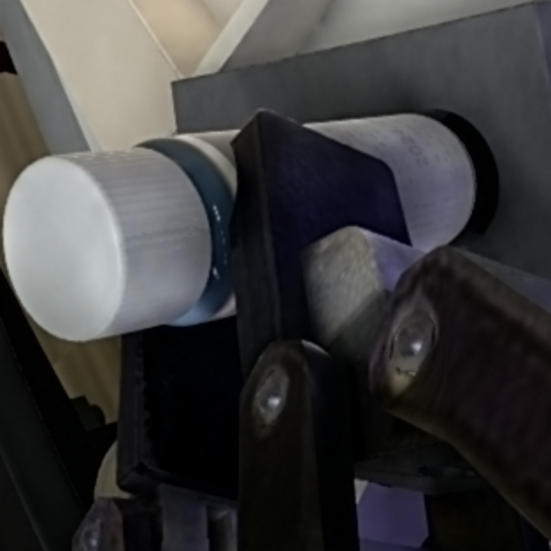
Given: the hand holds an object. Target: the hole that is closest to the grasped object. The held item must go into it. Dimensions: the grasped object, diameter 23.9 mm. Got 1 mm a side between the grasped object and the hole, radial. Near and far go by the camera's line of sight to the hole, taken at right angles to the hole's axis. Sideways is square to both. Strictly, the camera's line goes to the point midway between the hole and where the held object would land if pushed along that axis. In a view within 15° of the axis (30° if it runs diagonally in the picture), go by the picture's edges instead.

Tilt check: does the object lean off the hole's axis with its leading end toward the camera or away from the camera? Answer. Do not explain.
away
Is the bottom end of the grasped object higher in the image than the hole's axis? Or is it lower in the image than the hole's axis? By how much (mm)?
higher, 0.5 mm
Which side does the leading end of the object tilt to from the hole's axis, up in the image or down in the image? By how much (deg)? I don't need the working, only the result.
0 deg
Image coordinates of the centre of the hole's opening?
(435, 181)
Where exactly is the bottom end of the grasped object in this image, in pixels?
(418, 182)
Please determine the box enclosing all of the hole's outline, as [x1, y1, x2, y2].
[376, 108, 499, 252]
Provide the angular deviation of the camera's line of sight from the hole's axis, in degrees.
36 deg
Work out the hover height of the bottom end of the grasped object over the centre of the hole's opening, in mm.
4.9 mm
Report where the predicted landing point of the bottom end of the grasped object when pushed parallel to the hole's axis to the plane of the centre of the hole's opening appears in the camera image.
(434, 178)
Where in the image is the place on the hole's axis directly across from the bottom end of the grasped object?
(419, 185)
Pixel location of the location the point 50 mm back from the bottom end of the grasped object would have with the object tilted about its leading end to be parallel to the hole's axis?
(196, 231)
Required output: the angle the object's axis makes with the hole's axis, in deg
6 deg
